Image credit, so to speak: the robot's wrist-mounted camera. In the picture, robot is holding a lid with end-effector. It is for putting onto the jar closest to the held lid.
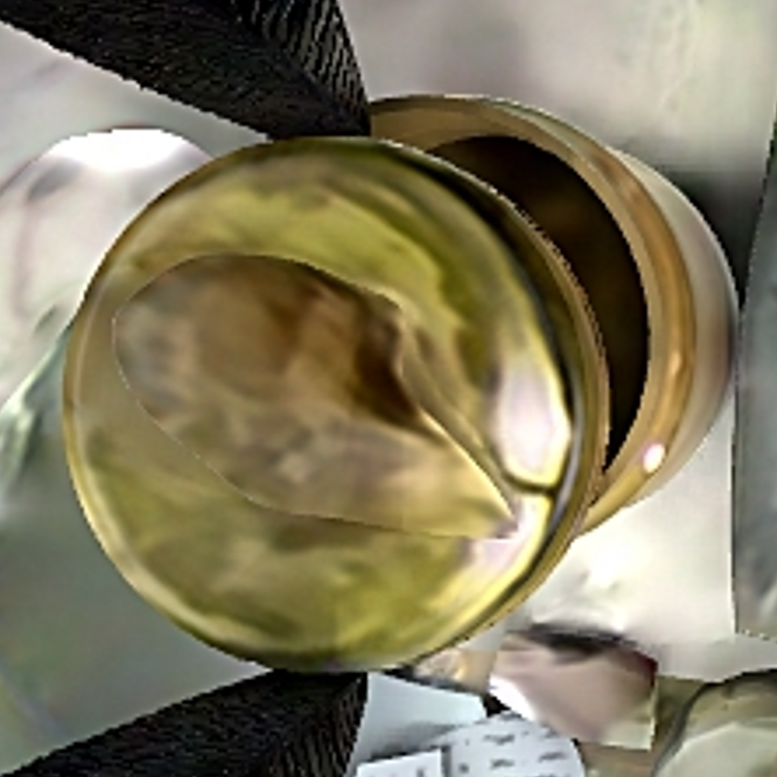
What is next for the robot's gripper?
Swing the lid's back end 6 degrees down in the image, pivoting on its leading end. Move the lid 10.0 mm up in the image and 10.9 mm closer to the camera. Then push it straight on.
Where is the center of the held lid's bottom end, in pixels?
(353, 407)
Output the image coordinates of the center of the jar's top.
(429, 336)
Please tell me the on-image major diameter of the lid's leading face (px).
521 px
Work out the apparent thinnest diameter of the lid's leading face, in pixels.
505 px
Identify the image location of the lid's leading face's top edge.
(321, 148)
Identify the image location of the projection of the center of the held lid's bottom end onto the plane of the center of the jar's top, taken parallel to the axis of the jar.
(377, 402)
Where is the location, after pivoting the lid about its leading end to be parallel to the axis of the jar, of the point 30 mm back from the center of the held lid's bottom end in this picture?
(248, 426)
